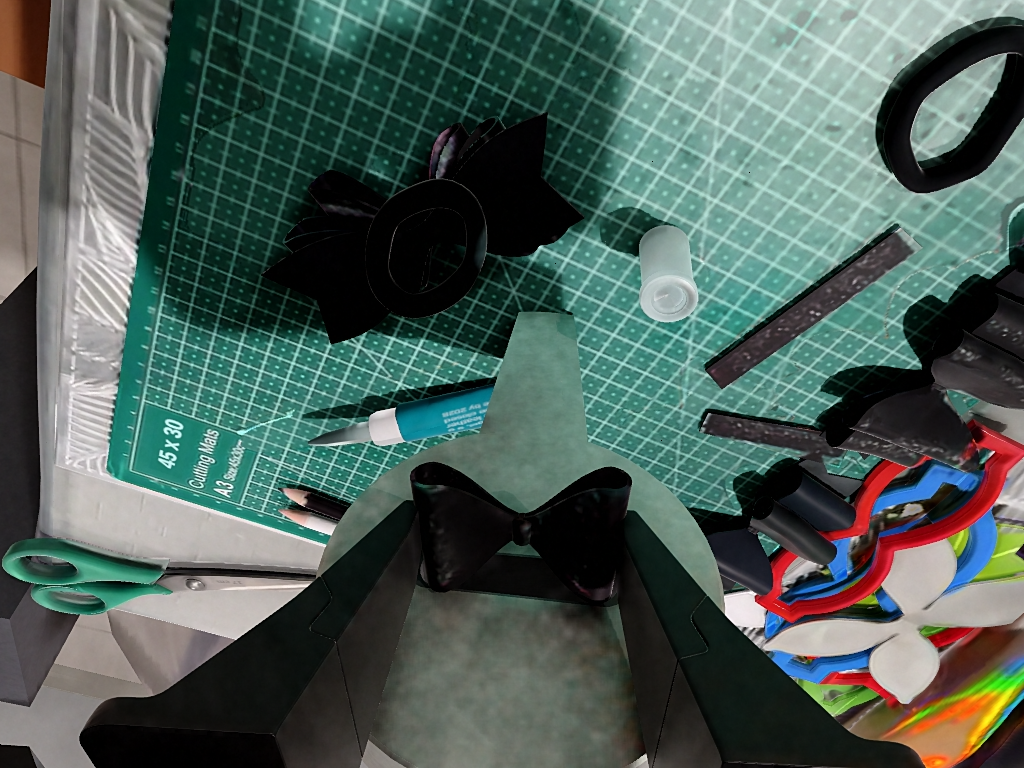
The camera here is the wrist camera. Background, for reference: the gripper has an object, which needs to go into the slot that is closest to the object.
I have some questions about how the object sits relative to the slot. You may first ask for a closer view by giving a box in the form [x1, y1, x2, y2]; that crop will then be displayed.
[290, 370, 660, 740]
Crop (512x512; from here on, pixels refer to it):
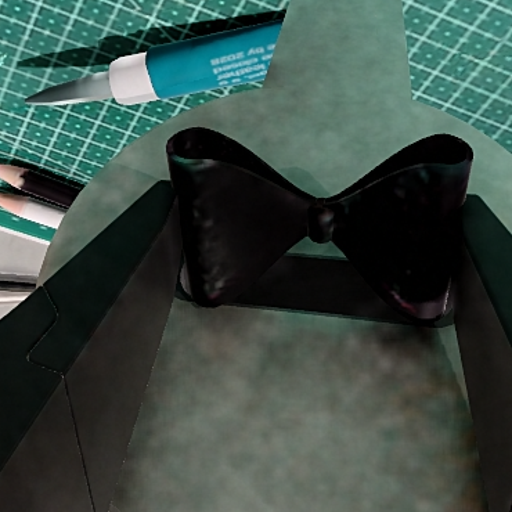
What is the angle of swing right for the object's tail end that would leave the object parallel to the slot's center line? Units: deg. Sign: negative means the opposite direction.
0
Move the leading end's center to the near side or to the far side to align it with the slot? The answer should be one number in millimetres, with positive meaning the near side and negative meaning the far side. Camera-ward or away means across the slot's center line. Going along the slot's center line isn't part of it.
-3.8
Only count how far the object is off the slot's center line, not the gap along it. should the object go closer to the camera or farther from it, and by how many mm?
farther from the camera, 3.8 mm
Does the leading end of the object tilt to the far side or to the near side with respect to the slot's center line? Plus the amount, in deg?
12° to the near side
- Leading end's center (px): (315, 300)
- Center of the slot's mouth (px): (316, 285)
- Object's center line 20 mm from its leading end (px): (317, 212)
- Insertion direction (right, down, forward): [-0.01, 0.73, 0.68]
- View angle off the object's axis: 44°
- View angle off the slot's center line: 32°
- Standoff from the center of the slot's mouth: 1.3 mm
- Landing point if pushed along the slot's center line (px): (315, 304)
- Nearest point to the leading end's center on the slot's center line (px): (316, 281)
